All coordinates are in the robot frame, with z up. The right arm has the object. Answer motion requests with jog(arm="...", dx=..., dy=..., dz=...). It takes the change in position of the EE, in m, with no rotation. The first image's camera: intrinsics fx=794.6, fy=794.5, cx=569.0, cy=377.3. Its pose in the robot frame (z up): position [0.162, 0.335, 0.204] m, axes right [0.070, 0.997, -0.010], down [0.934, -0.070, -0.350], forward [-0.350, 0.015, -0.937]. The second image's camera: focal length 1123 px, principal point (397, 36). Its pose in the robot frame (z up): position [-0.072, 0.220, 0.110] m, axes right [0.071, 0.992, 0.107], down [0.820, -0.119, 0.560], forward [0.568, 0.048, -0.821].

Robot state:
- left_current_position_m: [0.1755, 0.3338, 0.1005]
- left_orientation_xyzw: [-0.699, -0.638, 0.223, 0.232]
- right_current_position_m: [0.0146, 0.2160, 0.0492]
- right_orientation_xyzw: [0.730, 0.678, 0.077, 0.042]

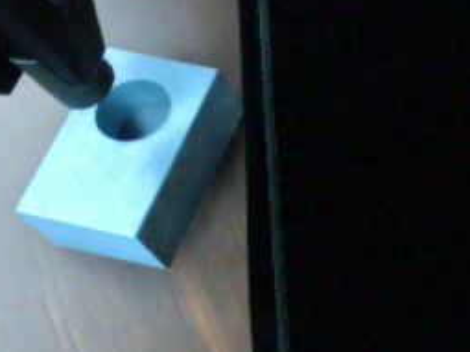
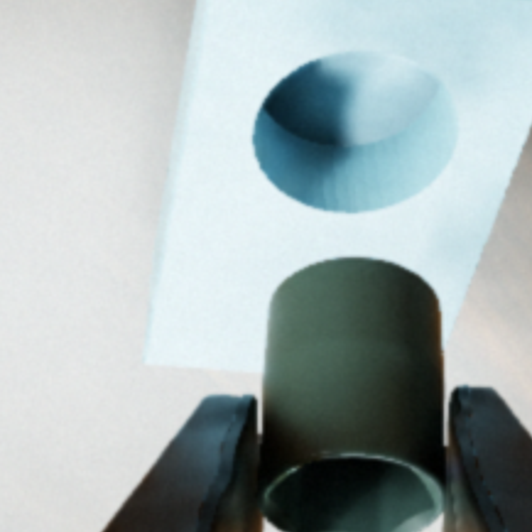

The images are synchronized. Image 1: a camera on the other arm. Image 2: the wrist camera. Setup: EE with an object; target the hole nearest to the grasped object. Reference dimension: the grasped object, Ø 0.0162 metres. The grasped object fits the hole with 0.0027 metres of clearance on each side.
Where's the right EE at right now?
[0.0146, 0.2160, 0.0492]
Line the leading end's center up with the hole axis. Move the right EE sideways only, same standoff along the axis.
jog(arm="right", dx=-0.0060, dy=0.0022, dz=0.0000)
